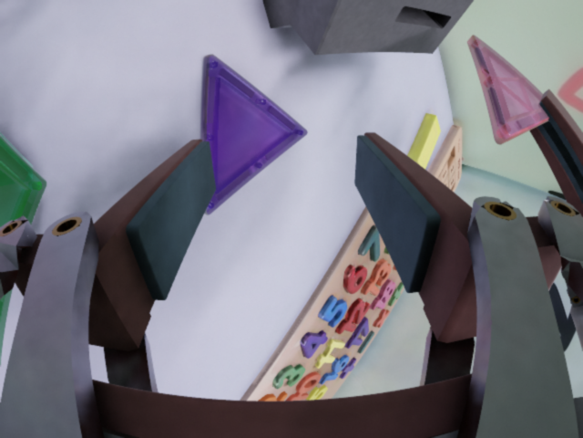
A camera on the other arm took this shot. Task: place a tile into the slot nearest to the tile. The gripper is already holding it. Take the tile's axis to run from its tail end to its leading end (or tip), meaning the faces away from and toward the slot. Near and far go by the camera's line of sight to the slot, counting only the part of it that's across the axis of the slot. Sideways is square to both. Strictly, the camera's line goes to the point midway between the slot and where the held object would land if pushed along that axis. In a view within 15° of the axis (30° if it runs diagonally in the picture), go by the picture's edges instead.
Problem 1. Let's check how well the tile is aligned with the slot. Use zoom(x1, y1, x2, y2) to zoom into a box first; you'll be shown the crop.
zoom(323, 0, 583, 260)
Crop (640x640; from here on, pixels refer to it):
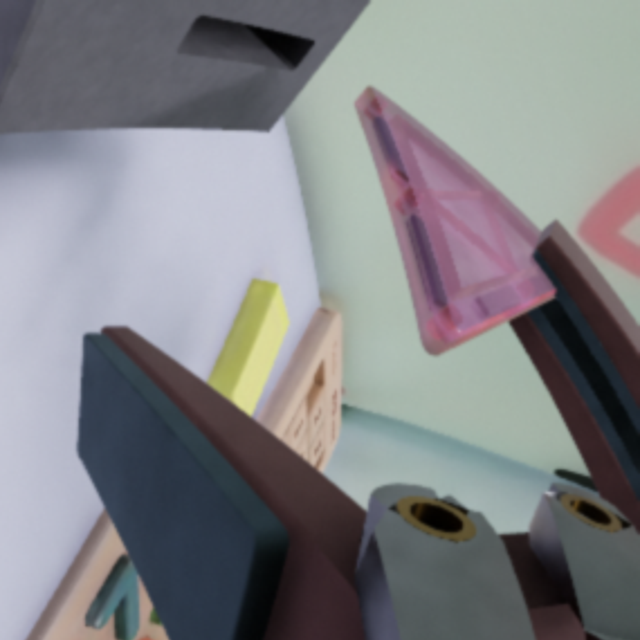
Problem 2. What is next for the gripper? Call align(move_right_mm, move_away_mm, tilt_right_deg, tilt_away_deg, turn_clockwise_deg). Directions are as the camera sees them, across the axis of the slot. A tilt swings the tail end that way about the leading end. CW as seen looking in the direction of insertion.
align(-9.5, -14.8, -1, 0, -1)
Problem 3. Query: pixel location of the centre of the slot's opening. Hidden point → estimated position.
(252, 45)
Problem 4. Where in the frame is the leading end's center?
(361, 94)
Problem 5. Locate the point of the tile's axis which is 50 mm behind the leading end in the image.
(523, 294)
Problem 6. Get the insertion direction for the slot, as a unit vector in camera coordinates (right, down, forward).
[-0.44, -0.87, 0.21]
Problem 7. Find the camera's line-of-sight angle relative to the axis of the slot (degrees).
60°
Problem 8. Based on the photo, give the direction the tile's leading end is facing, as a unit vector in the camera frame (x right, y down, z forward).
[-0.45, -0.87, 0.22]
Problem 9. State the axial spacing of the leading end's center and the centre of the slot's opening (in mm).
16.8 mm
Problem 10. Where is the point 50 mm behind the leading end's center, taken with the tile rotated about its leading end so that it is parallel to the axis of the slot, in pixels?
(520, 297)
